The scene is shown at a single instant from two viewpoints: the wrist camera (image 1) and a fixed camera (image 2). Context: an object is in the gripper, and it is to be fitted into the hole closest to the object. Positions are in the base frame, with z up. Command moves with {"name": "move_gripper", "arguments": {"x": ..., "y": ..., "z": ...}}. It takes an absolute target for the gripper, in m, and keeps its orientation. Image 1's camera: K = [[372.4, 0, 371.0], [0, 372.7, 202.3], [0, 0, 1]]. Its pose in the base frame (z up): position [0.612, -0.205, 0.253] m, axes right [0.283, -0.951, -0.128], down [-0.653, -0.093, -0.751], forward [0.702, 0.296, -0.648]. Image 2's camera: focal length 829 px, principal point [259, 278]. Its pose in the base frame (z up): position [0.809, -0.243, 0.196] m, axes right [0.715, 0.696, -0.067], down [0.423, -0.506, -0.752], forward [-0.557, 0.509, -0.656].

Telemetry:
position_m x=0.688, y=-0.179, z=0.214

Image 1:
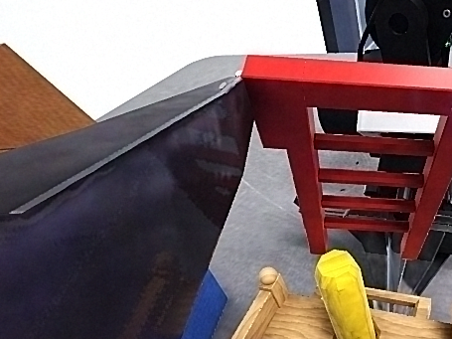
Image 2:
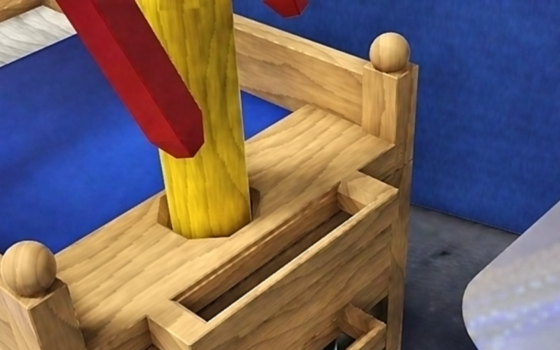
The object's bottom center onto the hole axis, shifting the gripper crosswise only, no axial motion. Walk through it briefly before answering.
Now at x=0.688, y=-0.179, z=0.214
Move by x=0.002, y=0.003, z=0.000
x: 0.688 + 0.002 = 0.690
y: -0.179 + 0.003 = -0.176
z: 0.214 + 0.000 = 0.214
Answer: {"name": "move_gripper", "arguments": {"x": 0.690, "y": -0.176, "z": 0.214}}
